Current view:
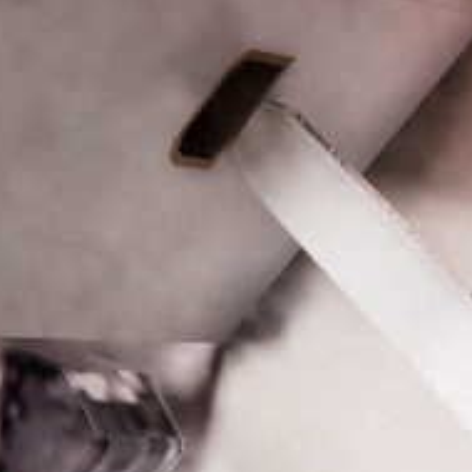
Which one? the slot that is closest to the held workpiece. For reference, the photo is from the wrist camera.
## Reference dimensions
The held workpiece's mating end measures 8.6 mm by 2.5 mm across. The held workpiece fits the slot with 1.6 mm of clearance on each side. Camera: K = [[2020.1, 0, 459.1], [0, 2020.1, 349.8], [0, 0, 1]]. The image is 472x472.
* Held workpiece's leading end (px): [250, 126]
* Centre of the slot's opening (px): [225, 110]
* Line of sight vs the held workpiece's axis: 63.0 deg

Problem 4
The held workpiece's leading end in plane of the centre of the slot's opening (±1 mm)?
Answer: Yes
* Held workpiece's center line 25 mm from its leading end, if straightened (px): [391, 327]

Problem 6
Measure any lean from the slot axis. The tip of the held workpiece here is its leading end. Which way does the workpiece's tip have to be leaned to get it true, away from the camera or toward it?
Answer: Away

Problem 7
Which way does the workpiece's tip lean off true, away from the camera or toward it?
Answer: Toward

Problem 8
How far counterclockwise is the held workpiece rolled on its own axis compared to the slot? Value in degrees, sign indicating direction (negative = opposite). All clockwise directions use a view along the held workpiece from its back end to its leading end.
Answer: -0.8

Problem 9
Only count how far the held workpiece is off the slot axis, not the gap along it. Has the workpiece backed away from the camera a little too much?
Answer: Yes

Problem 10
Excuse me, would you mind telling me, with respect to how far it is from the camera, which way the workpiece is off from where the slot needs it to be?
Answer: Too far from the camera

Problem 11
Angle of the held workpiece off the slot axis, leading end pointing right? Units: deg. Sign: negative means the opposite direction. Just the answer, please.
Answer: -7.6

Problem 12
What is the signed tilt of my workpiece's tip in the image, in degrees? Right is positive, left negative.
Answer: -7.6°

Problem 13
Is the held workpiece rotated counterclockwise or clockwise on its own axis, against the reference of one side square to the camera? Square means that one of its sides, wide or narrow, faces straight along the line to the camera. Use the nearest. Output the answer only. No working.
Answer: Counterclockwise
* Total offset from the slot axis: 4 mm
